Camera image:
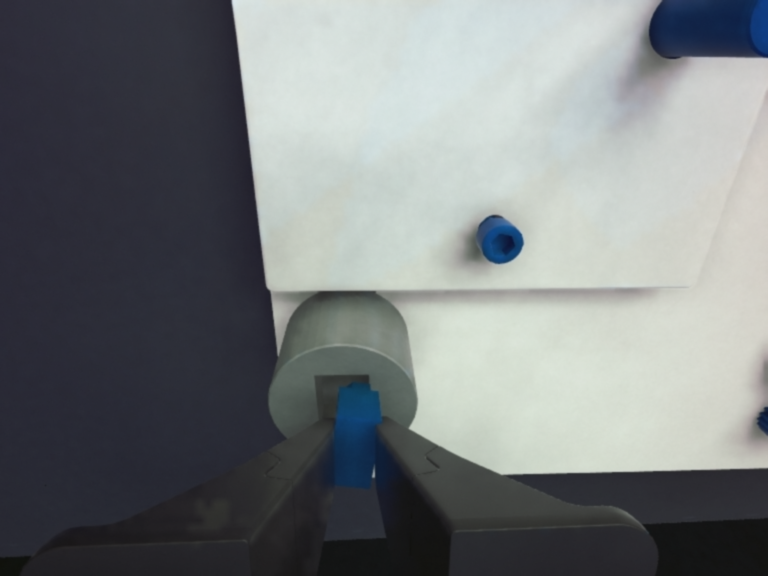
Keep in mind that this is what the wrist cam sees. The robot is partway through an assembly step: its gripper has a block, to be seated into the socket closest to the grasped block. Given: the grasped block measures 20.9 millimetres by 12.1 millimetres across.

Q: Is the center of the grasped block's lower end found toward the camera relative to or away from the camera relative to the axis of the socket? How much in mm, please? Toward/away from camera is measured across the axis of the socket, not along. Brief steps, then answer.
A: Leading end at (354, 406), socket at (343, 406)
Gap along the axis ≈ 2.7 mm
Pushed straight in, it lands at (354, 400)
Its miss has a component of 6.2 px toward the camera
Scale that way ≈ 2.3 px/mm
Offset = 6.2 / 2.3 = 2.7 mm
So: 2.7 mm toward

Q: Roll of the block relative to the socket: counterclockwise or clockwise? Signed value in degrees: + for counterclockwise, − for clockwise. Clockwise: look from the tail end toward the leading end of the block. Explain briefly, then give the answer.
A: Across its leading end, its midline runs from (342, 404) to (366, 407)
Matched to the socket, that would run from (342, 406) to (366, 405)
So it's rolled about 10° clockwise
So: -10

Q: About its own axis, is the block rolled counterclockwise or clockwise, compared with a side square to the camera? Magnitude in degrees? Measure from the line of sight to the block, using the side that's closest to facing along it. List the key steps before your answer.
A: Across its leading end, its midline runs from (342, 404) to (366, 407)
Square to the camera, that would run from (342, 406) to (366, 405)
So it's rolled about 9° clockwise
So: 9 degrees clockwise

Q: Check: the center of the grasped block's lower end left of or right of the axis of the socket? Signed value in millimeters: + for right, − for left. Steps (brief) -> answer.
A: Leading end at (354, 406), socket at (343, 406)
Gap along the axis ≈ 2.7 mm
Pushed straight in, it lands at (354, 400)
Its miss has a component of 10.9 px right
Scale that way ≈ 3.03 px/mm
Offset = 10.9 / 3.03 = 3.6 mm
So: 3.6

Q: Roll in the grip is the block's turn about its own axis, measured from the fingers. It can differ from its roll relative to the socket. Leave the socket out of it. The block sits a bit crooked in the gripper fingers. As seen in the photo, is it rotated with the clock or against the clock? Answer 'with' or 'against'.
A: with

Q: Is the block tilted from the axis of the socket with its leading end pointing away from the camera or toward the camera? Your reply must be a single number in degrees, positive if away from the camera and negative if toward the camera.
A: 15

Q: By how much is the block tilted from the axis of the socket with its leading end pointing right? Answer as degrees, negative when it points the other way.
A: 0
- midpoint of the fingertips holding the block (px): (358, 428)
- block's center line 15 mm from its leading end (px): (354, 430)
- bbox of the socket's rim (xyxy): [314, 374, 370, 435]
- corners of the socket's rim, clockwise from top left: (314, 375), (369, 374), (370, 434), (319, 435)
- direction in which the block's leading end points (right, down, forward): [-0.06, -0.23, 0.97]
